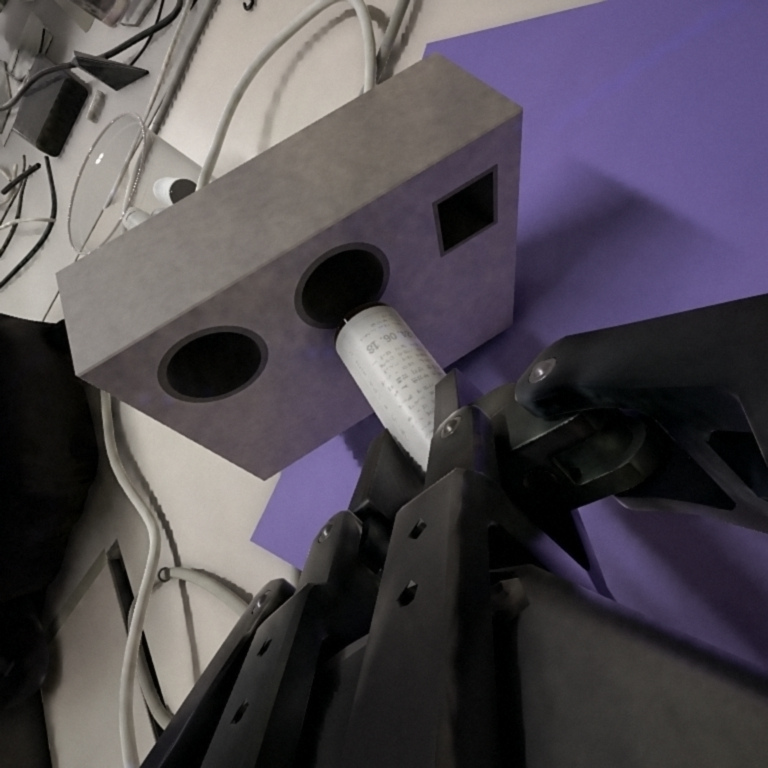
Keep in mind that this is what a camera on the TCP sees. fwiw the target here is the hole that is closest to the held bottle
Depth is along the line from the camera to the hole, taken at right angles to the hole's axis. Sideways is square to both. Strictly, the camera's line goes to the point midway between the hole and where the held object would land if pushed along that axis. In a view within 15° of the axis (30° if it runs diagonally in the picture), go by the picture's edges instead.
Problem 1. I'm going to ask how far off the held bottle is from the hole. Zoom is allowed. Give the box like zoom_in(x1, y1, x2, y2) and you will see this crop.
zoom_in(190, 190, 470, 470)
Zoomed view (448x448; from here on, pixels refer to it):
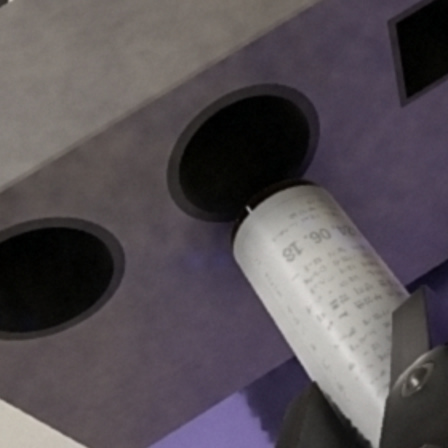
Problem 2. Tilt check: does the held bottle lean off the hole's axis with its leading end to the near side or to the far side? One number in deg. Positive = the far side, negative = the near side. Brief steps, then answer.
If it were straight, the held bottle would be seen about 53° from end-on
It's seen about 52° from end-on
Its rear end leans 53 - 52 = 1° to the near side, so its leading end points to the far side
Final answer: 1
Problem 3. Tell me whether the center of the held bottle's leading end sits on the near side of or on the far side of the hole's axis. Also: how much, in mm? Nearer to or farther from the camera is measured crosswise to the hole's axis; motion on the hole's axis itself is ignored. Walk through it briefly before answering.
Leading end at (277, 219), hole at (246, 158)
Gap along the axis ≈ 5.2 mm
Pushed straight in, it lands at (266, 203)
Its miss has a component of 48.3 px to the far side
Scale that way ≈ 3.22 px/mm
Offset = 48.3 / 3.22 = 15.0 mm
Final answer: 15.0 mm to the far side
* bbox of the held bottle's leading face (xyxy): [226, 175, 325, 260]
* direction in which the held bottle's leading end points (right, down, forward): [-0.48, -0.71, 0.51]
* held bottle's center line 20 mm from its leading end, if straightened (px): (324, 286)
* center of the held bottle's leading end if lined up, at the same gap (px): (258, 174)
